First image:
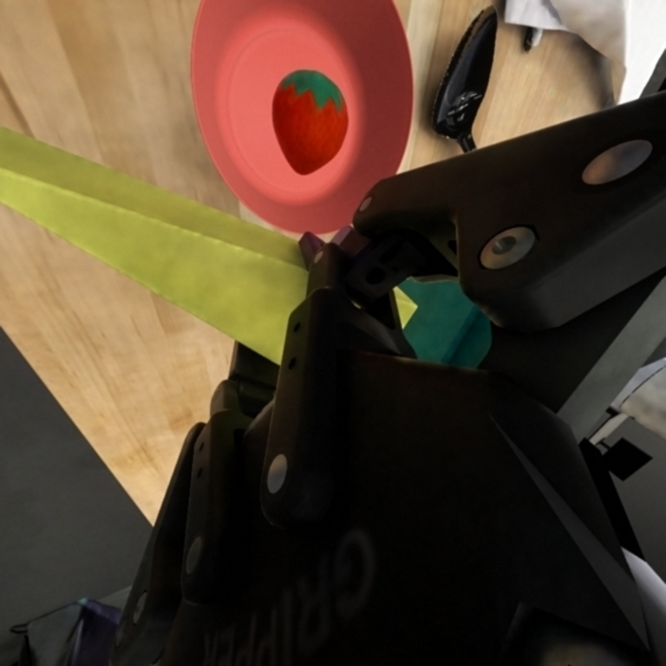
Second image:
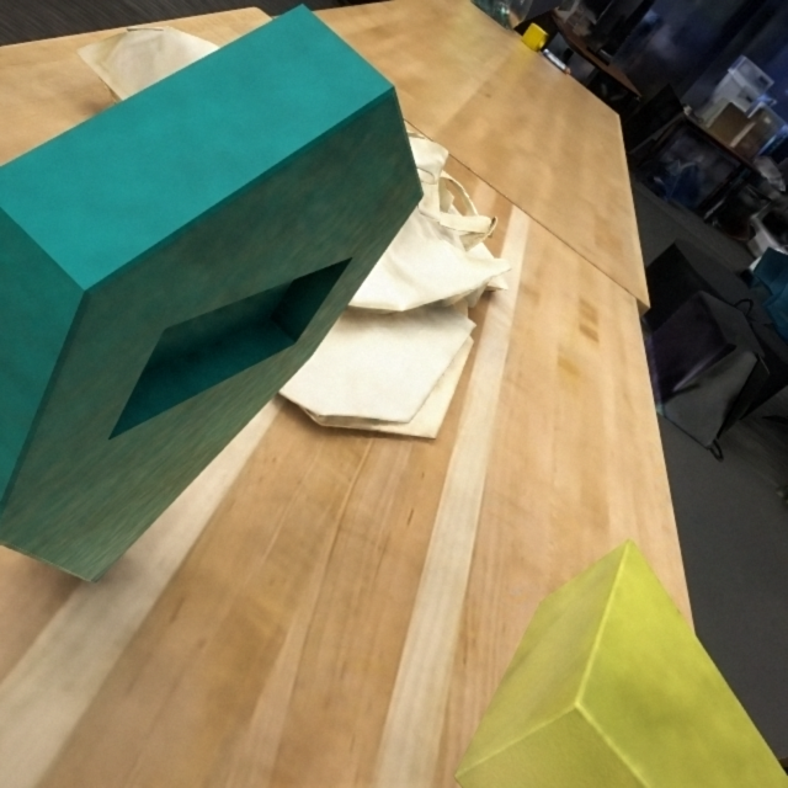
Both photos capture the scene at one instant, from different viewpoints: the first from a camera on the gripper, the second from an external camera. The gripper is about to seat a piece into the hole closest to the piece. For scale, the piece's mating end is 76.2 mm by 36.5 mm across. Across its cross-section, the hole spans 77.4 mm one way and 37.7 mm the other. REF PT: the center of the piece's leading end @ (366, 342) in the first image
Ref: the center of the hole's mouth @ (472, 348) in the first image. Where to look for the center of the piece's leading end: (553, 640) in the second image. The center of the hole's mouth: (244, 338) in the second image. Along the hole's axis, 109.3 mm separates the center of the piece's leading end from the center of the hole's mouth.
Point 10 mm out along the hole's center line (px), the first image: (465, 348)
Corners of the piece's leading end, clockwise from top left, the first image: (383, 273), (418, 306), (351, 407), (331, 366)
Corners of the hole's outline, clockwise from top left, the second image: (164, 329), (353, 256), (295, 343), (107, 441)
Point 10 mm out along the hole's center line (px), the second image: (271, 364)
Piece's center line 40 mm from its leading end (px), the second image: (670, 769)
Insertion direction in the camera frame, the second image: [-0.72, -0.69, 0.10]
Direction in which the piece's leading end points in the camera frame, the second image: [-0.67, -0.73, 0.13]
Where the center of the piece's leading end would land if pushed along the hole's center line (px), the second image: (244, 339)
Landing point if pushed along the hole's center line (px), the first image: (472, 348)
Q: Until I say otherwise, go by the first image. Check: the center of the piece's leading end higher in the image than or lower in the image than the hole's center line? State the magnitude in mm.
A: Higher, 0.1 mm
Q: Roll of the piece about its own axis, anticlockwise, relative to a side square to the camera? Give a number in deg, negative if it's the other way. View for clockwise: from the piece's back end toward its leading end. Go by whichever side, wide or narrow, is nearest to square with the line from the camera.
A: -34
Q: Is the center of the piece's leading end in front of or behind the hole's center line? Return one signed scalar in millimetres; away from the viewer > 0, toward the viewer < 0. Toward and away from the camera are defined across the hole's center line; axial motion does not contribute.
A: 0.3
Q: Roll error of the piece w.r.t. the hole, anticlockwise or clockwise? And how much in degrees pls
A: Clockwise, 6 degrees
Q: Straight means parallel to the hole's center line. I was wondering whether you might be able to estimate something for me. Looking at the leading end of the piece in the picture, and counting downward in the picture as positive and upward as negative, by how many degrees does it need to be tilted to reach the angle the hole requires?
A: -4°
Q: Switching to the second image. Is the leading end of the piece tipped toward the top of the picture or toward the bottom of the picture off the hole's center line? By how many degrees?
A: Up, 4 degrees
